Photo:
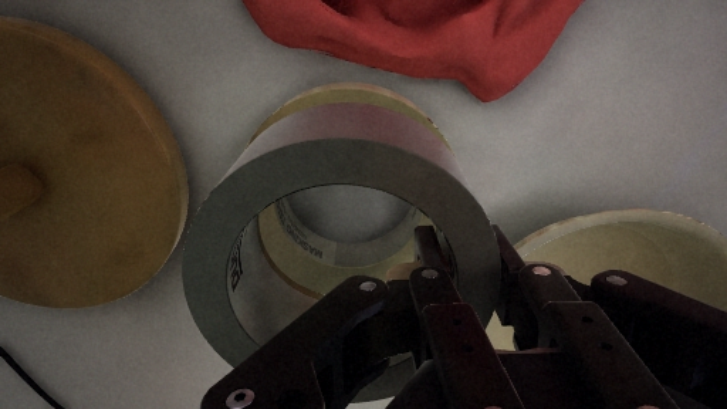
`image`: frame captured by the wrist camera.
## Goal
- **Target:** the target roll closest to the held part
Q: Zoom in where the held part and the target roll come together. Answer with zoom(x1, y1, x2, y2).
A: zoom(160, 0, 560, 400)
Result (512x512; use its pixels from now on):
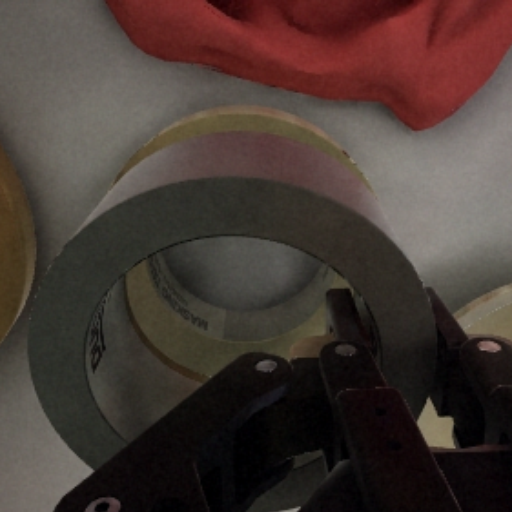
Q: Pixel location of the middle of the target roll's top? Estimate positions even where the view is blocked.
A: (242, 261)
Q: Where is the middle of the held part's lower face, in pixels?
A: (240, 287)
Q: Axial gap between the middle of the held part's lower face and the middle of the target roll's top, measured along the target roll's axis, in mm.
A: 34.9 mm
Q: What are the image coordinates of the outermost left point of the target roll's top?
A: (94, 247)
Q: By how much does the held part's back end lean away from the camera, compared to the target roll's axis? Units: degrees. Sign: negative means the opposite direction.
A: 0
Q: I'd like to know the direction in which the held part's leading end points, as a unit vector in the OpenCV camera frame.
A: [0.00, -0.42, 0.91]
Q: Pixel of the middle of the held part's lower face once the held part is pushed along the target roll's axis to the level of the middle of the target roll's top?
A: (244, 245)
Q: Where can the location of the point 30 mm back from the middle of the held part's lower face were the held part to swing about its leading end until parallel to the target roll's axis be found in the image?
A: (236, 335)
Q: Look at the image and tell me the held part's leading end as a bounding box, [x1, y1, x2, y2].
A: [82, 130, 397, 411]
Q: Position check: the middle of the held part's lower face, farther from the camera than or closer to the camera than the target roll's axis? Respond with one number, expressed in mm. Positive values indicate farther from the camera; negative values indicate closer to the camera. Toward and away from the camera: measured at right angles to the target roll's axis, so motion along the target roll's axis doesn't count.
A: -6.7
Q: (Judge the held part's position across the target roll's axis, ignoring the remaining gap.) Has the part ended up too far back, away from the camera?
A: No
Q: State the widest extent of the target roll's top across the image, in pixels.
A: 294 px
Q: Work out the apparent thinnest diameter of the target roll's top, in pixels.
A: 266 px
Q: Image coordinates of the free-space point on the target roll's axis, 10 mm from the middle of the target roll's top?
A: (241, 272)
